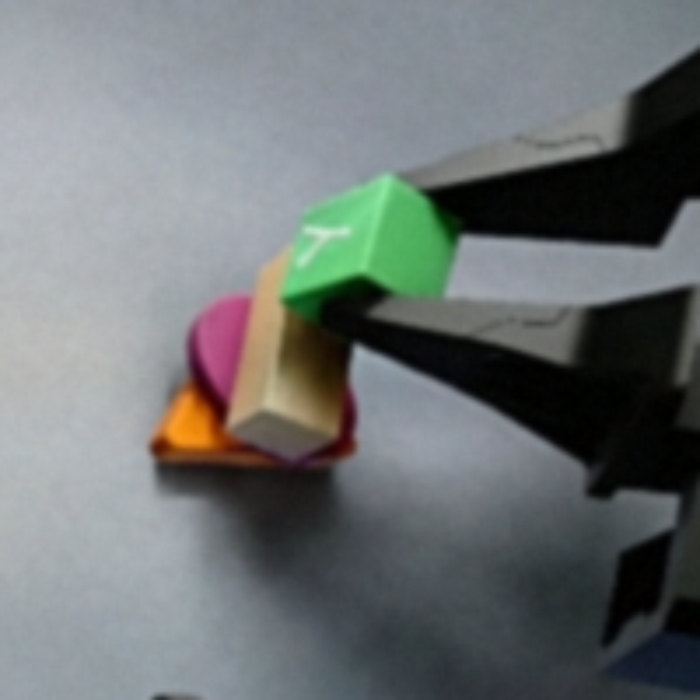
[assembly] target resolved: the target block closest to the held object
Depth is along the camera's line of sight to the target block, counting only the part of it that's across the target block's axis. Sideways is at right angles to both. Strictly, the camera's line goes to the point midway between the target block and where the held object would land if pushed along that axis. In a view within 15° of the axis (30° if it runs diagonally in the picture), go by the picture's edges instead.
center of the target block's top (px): [319, 335]
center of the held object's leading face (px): [325, 278]
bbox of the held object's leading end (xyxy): [274, 209, 374, 345]
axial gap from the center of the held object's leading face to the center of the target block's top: 9 mm
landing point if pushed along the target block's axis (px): [305, 293]
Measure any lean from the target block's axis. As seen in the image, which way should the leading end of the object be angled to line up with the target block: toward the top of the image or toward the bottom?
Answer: bottom
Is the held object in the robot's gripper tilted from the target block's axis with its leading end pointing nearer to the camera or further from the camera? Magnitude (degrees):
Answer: nearer, 7°
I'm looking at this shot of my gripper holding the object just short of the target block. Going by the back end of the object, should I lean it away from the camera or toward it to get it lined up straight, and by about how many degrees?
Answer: Toward the camera, 7°
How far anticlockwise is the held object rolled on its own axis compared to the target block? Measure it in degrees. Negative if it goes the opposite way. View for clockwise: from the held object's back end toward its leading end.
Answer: -2
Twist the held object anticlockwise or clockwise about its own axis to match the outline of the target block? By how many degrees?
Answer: anticlockwise, 2°
